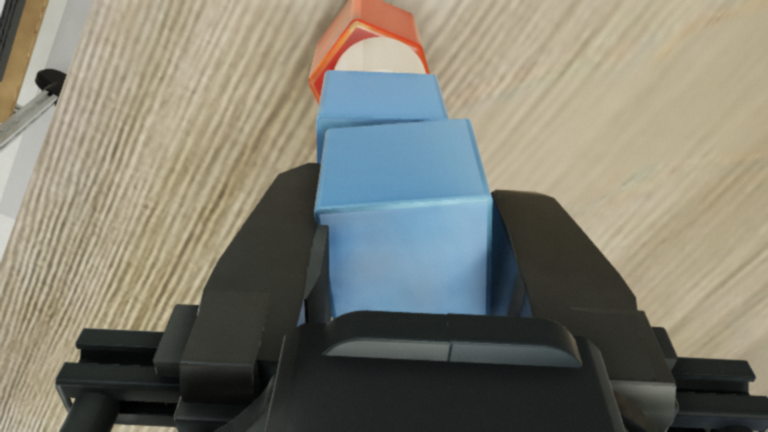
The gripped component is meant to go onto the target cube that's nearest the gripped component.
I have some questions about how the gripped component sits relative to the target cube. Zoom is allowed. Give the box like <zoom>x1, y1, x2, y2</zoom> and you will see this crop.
<zoom>290, 40, 600, 350</zoom>
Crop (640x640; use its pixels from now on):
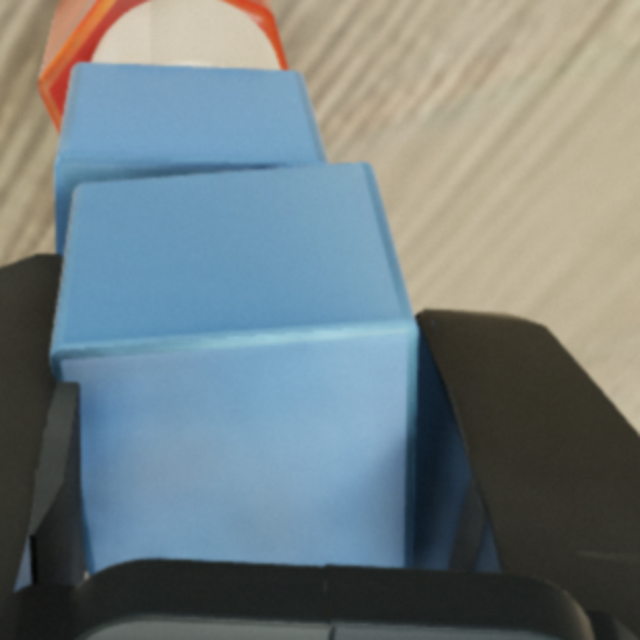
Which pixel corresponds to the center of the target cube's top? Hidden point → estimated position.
(187, 287)
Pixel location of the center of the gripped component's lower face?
(232, 297)
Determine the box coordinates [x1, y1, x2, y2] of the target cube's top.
[52, 154, 335, 404]
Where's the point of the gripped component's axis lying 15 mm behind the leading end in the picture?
(237, 383)
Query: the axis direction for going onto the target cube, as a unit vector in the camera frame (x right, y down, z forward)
[-0.02, -0.53, 0.85]
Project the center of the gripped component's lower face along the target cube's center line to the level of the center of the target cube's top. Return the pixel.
(230, 280)
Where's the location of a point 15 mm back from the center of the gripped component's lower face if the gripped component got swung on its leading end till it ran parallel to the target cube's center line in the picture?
(240, 375)
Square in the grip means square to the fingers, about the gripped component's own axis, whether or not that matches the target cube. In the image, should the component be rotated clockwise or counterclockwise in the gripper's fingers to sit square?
clockwise
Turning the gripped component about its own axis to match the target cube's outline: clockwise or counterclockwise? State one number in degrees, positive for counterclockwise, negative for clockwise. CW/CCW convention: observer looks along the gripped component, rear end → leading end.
-7
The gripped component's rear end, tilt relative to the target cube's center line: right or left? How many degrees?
1 deg left
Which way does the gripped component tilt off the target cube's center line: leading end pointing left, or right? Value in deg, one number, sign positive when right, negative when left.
1
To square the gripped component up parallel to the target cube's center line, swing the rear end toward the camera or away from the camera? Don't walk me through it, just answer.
toward
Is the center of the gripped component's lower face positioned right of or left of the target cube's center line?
right
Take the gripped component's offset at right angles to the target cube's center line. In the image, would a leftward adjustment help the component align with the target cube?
Yes
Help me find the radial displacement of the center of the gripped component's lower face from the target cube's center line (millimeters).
4.7
